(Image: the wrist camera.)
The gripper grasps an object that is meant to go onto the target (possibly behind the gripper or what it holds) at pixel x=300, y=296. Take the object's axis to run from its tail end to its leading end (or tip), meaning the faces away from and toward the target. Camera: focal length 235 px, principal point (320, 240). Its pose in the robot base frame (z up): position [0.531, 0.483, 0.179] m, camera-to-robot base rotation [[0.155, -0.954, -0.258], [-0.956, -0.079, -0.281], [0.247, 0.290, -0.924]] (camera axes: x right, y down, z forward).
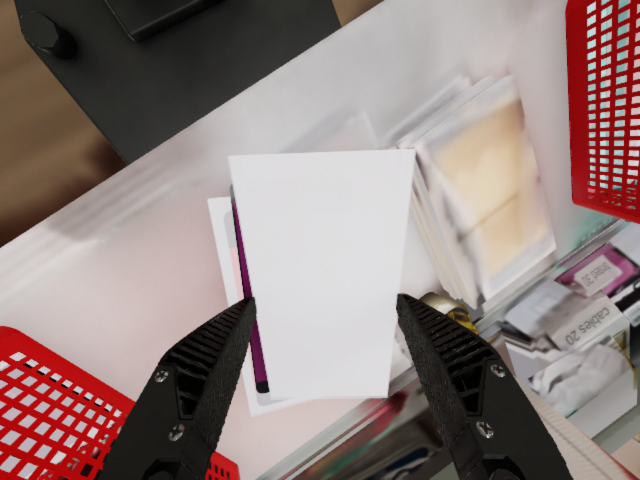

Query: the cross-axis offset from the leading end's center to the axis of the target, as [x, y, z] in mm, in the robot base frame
[-8.2, 11.4, 0.0]
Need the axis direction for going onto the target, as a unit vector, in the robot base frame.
[0.00, 0.00, -1.00]
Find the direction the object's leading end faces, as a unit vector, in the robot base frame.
[0.14, -0.24, -0.96]
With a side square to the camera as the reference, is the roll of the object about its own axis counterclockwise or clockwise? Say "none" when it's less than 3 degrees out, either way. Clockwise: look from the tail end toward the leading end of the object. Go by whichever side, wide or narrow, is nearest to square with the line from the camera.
none
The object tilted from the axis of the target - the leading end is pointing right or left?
right
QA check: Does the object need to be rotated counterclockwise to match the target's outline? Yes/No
No
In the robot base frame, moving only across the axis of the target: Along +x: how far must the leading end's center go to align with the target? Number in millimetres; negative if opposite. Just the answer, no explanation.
-8.2
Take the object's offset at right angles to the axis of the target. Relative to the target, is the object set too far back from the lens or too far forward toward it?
Too far forward toward the lens, 1.9 mm.
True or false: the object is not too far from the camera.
True
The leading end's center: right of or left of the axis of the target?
right
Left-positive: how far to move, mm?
13.9 mm
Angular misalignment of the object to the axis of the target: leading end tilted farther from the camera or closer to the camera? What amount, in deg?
closer, 1 degree
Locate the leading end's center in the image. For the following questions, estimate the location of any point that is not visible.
(325, 302)
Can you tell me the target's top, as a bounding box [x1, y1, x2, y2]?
[227, 176, 353, 395]
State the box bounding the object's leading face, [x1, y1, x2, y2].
[228, 148, 414, 397]
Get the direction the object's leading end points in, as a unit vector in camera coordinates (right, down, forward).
[0.01, -0.39, 0.92]
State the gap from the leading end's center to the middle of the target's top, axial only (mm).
21.9 mm
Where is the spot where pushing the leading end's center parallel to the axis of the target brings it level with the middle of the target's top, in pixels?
(317, 286)
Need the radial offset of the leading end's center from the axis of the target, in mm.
14.0 mm
